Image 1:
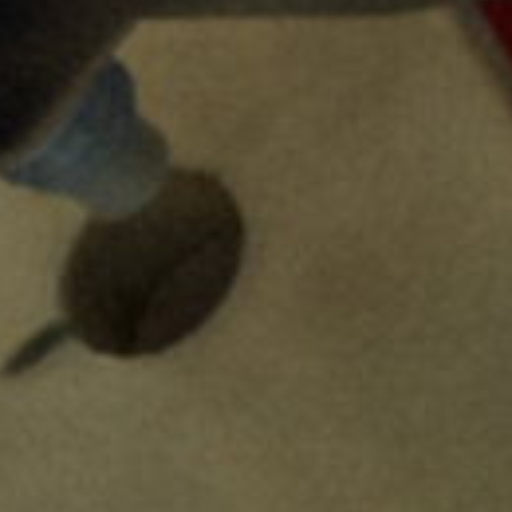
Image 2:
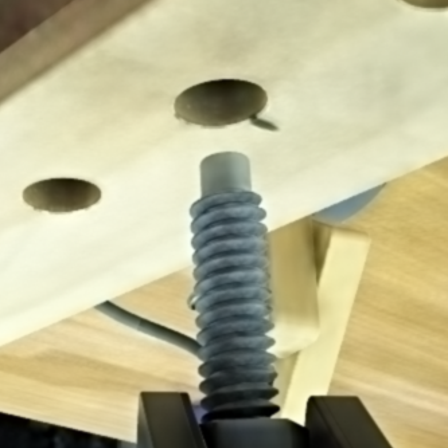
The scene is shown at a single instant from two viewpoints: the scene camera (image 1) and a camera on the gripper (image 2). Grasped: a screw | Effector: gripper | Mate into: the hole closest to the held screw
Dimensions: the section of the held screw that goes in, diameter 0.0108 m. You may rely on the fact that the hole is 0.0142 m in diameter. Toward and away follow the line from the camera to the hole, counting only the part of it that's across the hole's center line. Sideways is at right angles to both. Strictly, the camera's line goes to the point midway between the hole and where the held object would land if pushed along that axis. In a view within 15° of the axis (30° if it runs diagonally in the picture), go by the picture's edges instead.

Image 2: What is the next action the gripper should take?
Tilt the screw's tail end 4 degrees toward the viewer, pivoting on its leading end. Shift the screw 5.9 mm away from the viewer. Then slide it straight in.
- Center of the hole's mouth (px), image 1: [150, 261]
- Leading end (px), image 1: [128, 175]
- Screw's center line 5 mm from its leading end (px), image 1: [85, 140]
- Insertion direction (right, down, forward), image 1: [0.55, 0.45, 0.70]
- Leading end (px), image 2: [224, 160]
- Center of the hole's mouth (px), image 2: [220, 104]
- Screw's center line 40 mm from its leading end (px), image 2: [240, 424]
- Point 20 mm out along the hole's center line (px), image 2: [227, 221]
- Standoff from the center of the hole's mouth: 12.8 mm
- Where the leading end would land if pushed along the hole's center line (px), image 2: [220, 84]
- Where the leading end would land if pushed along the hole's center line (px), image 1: [222, 262]

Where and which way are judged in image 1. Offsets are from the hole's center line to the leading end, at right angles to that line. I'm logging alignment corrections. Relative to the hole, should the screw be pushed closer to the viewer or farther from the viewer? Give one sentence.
It should be pushed farther from the viewer.

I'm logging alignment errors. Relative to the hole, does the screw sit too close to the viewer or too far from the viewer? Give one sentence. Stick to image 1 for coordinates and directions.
It sits too close to the viewer.
